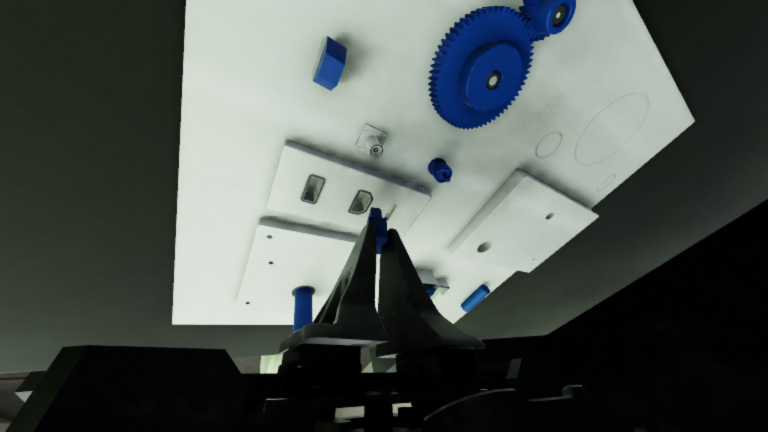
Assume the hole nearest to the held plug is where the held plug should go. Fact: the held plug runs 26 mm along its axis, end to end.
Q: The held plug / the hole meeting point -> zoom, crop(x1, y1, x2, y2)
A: crop(320, 160, 420, 260)
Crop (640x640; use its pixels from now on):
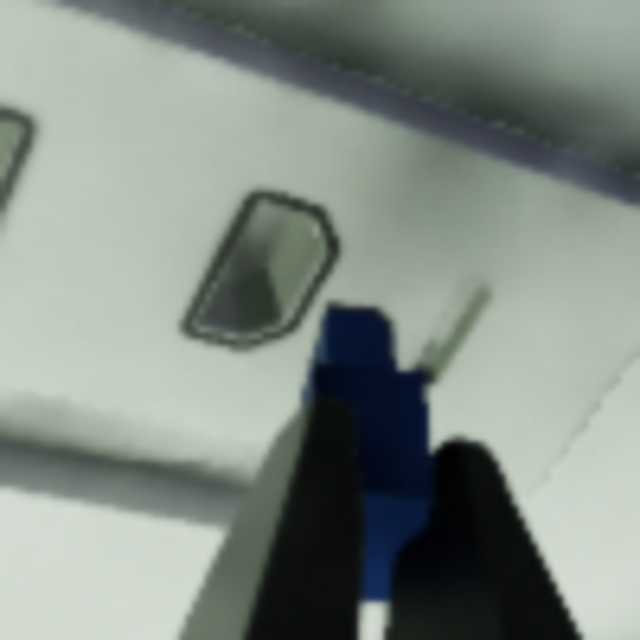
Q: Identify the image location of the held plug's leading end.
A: [347, 352]
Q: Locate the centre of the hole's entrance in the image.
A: [265, 275]
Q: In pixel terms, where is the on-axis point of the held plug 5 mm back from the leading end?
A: [348, 387]
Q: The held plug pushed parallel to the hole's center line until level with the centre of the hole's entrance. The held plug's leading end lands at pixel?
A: [323, 279]
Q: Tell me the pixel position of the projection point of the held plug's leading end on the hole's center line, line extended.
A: [286, 349]
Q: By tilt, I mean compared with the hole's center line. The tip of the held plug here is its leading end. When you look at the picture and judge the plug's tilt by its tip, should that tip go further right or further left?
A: The tip should go further left.
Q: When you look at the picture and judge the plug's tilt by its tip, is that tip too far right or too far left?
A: The tip is too far right.
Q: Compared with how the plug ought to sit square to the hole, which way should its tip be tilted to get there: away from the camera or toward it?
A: Away from the camera
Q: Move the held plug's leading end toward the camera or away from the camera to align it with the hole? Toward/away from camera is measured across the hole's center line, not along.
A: toward
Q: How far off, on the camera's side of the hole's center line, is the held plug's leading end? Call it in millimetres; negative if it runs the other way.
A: -3
